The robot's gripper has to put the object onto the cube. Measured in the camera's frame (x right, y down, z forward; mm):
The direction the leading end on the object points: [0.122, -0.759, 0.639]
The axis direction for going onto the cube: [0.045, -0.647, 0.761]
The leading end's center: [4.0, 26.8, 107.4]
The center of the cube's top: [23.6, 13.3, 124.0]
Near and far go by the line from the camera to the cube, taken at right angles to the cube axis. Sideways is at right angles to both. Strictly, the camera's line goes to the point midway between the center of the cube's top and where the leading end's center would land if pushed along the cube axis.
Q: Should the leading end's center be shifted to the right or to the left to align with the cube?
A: Right

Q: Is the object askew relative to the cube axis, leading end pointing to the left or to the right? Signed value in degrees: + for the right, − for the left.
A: 6

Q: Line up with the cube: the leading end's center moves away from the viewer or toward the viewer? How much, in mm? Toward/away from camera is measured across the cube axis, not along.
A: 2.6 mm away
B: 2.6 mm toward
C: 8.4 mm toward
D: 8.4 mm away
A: A

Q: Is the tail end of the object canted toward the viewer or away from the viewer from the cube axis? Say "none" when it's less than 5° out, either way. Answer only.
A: Away
